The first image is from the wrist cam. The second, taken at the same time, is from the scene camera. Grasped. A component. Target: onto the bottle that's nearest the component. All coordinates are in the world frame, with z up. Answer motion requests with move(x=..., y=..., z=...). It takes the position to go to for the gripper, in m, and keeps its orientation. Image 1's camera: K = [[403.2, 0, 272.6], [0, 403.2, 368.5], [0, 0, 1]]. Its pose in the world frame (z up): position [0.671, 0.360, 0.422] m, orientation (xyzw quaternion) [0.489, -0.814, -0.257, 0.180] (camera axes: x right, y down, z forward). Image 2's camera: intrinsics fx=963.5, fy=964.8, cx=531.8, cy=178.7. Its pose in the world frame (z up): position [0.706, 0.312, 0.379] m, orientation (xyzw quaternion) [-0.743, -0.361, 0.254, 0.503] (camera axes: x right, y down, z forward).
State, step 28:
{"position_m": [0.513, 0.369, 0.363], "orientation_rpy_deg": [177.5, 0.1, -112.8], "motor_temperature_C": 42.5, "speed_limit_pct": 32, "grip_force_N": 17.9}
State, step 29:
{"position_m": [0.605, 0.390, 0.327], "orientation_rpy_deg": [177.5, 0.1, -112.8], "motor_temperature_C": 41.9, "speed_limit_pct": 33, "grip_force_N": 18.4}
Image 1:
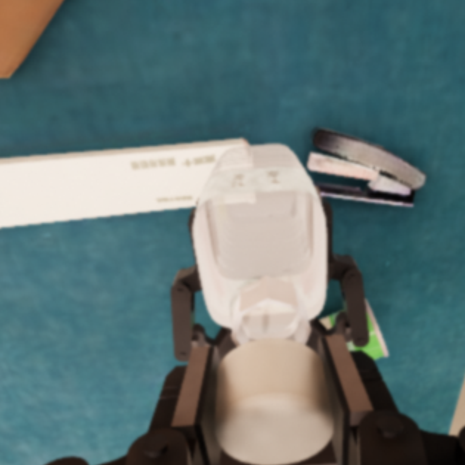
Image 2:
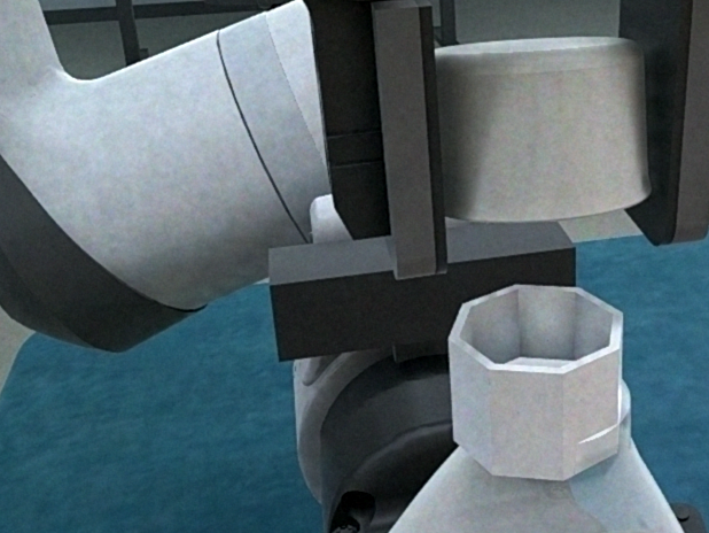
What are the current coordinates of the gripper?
[0.605, 0.390, 0.327]
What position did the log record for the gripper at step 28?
[0.513, 0.369, 0.363]
